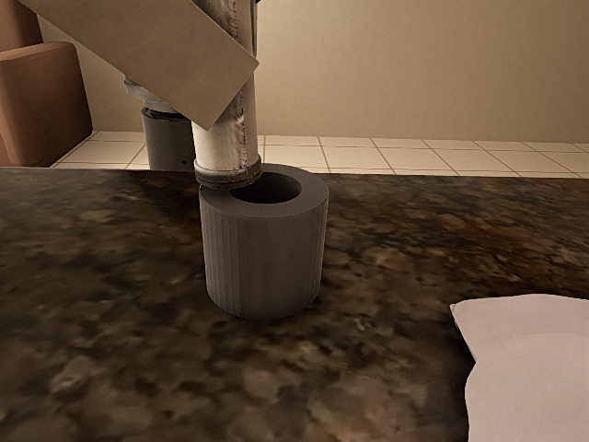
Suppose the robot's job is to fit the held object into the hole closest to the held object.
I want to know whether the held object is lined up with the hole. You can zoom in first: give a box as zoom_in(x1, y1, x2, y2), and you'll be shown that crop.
zoom_in(70, 0, 360, 290)
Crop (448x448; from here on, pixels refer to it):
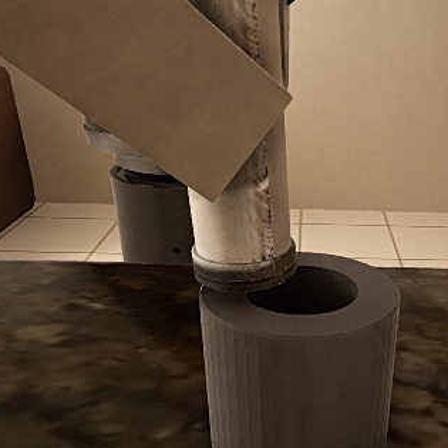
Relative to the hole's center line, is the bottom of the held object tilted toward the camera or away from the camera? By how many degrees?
0°
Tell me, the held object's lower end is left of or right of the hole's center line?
Left
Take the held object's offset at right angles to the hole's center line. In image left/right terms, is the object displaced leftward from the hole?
Yes
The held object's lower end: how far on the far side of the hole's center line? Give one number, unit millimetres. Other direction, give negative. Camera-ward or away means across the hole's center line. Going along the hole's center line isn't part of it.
+3
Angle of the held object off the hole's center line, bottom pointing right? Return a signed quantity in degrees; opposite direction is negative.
+3
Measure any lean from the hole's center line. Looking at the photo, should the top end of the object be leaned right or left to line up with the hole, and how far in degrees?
Right, 3°
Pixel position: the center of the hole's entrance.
[301, 288]
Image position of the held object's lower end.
[246, 271]
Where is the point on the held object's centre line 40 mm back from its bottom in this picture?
[225, 49]
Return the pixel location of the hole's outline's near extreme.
[304, 315]
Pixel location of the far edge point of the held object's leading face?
[248, 252]
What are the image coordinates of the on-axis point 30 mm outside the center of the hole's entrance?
[302, 132]
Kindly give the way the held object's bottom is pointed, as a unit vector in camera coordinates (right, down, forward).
[0.01, 0.86, 0.51]
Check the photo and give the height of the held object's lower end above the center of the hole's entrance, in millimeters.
2 mm
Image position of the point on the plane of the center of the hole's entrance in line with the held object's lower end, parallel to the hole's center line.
[247, 282]
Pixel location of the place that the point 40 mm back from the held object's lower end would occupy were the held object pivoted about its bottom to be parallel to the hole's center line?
[237, 50]
